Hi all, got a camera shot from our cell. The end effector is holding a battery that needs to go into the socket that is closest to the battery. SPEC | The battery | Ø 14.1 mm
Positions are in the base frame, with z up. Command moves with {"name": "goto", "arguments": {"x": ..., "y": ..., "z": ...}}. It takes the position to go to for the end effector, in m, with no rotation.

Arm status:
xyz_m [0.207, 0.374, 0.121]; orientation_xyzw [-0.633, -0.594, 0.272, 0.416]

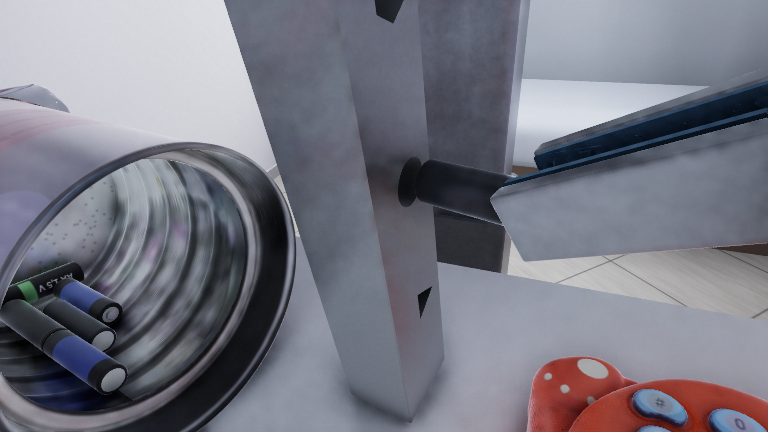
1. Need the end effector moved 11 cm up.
{"name": "goto", "arguments": {"x": 0.207, "y": 0.374, "z": 0.231}}
